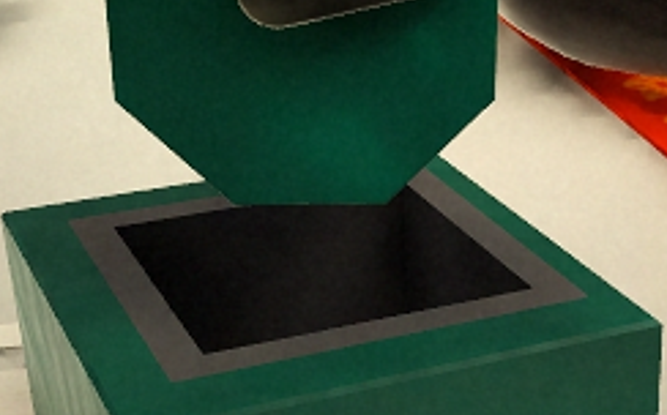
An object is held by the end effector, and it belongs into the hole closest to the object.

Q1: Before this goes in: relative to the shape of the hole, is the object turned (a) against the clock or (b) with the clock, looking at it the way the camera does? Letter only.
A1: b
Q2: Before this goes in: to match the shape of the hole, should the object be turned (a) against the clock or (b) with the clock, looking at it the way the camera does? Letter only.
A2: a
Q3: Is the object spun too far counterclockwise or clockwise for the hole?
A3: Clockwise
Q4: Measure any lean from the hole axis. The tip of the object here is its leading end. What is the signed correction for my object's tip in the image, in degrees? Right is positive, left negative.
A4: 2°
